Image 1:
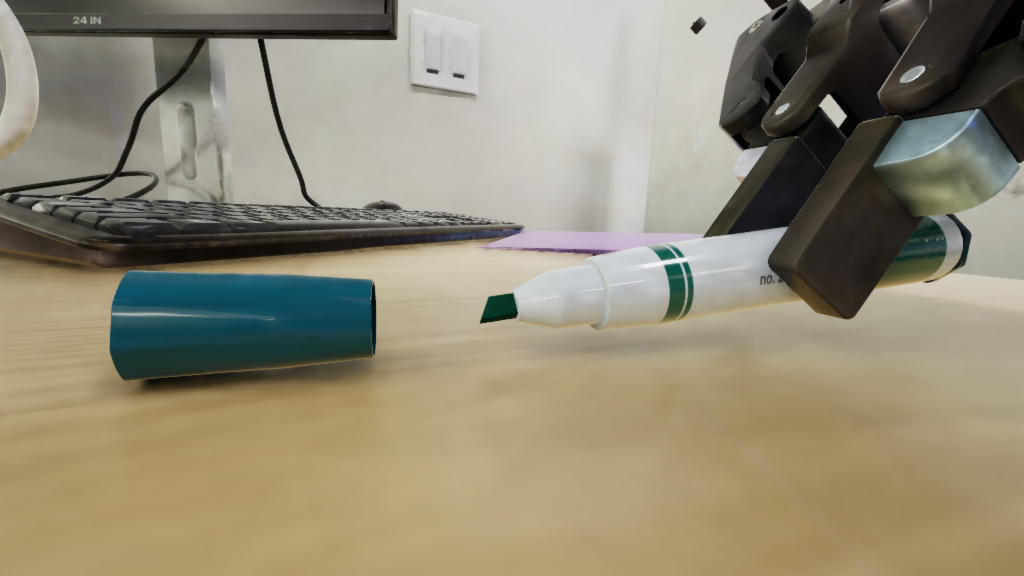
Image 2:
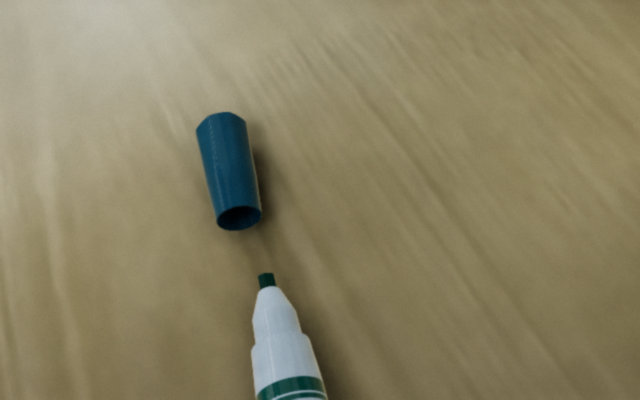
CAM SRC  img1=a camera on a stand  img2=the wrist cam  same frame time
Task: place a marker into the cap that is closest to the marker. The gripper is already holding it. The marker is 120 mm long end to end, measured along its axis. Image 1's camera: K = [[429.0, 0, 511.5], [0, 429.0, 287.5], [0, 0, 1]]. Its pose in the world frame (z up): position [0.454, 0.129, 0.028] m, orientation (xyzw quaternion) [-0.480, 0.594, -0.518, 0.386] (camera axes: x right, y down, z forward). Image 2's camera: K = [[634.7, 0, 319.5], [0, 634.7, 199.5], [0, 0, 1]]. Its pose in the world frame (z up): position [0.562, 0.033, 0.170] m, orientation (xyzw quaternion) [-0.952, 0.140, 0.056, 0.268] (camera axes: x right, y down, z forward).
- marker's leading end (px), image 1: (478, 315)
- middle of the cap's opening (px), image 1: (373, 318)
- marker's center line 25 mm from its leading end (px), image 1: (595, 297)
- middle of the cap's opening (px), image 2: (239, 218)
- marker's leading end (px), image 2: (263, 272)
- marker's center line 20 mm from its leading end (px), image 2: (276, 333)
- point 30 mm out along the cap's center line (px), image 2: (257, 308)
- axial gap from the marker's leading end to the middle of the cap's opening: 19.4 mm
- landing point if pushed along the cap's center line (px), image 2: (251, 216)
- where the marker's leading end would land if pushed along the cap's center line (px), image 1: (375, 318)

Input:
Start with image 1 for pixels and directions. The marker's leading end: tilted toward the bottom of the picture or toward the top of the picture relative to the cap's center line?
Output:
down

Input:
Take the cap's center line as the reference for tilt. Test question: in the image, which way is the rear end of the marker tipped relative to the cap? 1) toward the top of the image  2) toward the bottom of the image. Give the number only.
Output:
1

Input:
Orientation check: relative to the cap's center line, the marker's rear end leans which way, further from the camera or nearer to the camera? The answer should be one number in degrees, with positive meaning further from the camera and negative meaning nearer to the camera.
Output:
-1

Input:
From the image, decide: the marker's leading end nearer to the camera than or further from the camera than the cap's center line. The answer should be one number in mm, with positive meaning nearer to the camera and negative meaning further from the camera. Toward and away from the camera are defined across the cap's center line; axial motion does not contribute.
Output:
-3.7

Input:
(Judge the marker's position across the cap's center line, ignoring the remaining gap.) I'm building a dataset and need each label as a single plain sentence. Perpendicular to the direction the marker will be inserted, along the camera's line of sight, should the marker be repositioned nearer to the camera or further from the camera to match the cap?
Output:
It should be repositioned nearer to the camera.

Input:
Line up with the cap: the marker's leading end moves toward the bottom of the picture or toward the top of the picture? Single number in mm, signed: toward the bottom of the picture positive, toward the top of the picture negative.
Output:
0.0

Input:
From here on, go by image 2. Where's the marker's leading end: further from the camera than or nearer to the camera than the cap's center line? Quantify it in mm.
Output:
0.2 mm further

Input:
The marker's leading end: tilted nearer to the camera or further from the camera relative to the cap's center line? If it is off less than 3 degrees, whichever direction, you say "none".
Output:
further

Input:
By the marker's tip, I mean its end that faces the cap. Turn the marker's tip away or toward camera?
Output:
toward
